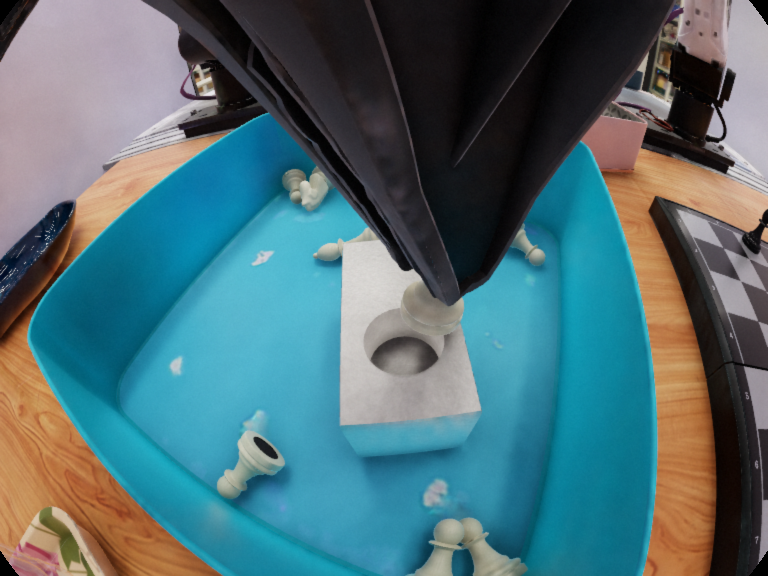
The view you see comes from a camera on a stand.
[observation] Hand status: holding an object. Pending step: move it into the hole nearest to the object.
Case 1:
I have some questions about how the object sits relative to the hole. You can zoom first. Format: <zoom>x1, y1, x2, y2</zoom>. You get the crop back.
<zoom>350, 200, 590, 440</zoom>
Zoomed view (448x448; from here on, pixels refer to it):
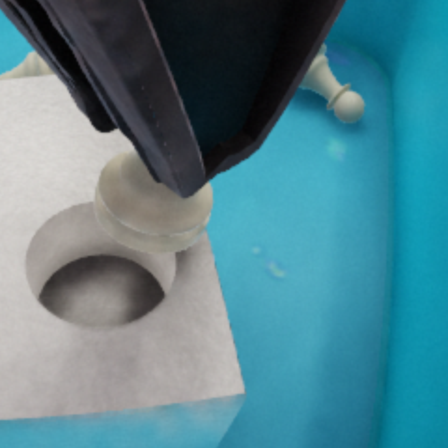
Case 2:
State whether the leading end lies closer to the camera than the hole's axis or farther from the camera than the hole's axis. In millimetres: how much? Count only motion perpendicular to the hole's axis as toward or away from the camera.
Farther, 5.9 mm
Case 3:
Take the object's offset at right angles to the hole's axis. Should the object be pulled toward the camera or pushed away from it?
pulled
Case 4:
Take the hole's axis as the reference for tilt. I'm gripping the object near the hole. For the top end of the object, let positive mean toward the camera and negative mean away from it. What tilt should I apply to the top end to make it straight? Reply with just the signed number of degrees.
6
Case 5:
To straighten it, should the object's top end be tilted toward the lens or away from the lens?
Toward the lens, 6 degrees.
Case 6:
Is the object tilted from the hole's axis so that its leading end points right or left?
Left
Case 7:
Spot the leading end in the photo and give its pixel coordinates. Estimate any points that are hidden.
(150, 210)
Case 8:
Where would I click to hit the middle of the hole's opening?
(100, 260)
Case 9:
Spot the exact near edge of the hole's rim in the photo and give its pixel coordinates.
(96, 328)
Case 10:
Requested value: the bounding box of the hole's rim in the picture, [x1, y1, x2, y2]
[25, 201, 175, 327]
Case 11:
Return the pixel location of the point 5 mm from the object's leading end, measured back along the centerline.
(157, 184)
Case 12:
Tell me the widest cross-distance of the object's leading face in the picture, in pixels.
115 px
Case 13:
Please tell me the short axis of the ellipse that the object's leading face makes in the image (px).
82 px
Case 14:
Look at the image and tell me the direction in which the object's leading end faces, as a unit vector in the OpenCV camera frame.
[-0.09, 0.73, 0.67]
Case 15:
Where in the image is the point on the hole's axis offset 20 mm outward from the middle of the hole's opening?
(97, 165)
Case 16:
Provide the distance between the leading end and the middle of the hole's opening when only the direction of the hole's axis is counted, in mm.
4.1 mm
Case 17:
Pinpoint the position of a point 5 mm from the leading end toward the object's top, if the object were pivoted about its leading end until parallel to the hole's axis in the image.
(152, 187)
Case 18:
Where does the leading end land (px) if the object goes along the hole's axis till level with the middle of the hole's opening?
(149, 227)
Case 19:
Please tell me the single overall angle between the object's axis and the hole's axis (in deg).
11 degrees
